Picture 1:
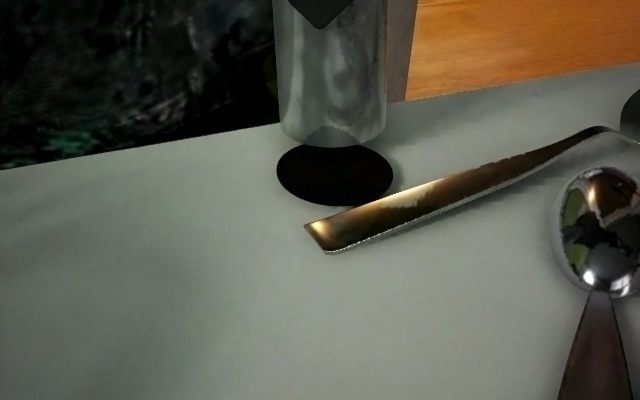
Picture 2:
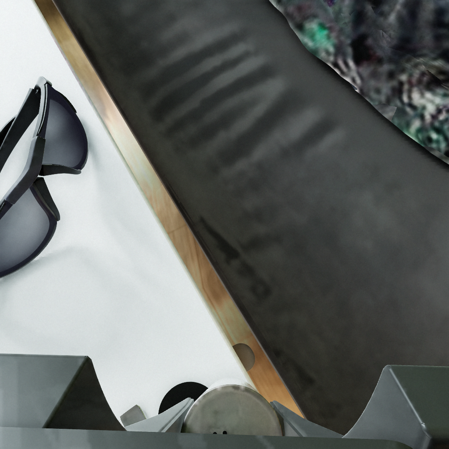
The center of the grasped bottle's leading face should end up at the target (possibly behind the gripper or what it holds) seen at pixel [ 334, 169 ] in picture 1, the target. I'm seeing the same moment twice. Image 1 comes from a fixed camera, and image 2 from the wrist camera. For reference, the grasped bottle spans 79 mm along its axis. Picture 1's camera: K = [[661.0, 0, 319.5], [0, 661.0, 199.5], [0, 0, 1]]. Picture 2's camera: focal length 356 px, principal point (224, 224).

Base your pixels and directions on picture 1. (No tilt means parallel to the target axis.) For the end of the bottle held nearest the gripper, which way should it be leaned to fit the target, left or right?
right
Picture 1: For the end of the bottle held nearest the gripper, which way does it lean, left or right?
left
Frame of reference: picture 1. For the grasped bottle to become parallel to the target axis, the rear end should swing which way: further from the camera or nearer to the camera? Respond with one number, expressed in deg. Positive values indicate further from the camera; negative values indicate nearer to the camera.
-1
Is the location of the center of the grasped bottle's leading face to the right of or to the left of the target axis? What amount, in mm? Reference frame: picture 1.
left, 2 mm
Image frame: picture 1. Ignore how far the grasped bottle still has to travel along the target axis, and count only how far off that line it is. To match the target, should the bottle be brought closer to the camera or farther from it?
Closer
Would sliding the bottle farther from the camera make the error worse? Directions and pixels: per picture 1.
Yes
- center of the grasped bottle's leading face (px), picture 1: (332, 122)
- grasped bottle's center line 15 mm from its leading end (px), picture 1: (332, 76)
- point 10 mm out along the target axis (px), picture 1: (337, 138)
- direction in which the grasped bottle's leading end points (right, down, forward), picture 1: [0.02, 0.84, 0.55]
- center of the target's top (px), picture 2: (189, 416)
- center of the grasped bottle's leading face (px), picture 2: (231, 411)
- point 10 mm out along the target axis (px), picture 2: (186, 420)
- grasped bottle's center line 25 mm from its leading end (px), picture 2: (231, 418)
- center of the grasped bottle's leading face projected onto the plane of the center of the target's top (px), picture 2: (231, 410)
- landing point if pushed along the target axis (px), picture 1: (332, 131)
